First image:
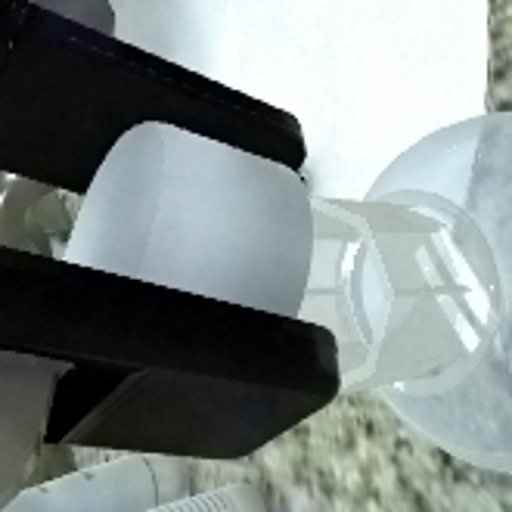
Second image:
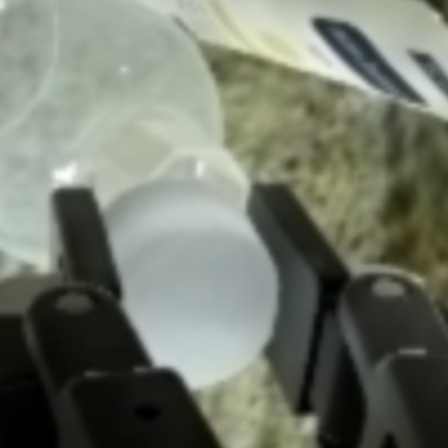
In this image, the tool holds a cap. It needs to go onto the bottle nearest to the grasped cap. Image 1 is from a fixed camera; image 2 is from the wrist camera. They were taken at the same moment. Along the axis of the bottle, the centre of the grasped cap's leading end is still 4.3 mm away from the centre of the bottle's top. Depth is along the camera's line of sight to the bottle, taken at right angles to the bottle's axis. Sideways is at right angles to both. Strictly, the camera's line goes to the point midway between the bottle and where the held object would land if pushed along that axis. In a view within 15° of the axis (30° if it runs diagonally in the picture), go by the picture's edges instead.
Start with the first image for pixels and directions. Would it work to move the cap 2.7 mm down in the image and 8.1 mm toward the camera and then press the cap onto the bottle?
No. Swing the cap's rear end 14 degrees down in the image and 9 degrees toward the camera, pivoting on its leading end. Then make that move, and push it straight on.
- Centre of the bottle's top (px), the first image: (315, 294)
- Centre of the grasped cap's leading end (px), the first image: (246, 274)
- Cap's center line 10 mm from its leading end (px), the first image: (173, 255)
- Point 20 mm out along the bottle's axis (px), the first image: (170, 301)
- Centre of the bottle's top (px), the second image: (191, 210)
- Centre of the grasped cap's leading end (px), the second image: (169, 258)
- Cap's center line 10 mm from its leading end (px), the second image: (181, 287)
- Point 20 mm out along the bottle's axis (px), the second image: (254, 257)
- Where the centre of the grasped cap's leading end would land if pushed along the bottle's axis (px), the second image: (157, 248)
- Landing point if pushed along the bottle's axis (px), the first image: (272, 274)
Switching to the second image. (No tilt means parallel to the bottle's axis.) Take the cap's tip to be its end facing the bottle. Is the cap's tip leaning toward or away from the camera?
It's leaning away from the camera.
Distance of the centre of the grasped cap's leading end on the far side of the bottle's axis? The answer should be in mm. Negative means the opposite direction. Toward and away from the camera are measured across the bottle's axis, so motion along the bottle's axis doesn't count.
-0.8
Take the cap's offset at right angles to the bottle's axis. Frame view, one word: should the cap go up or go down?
up
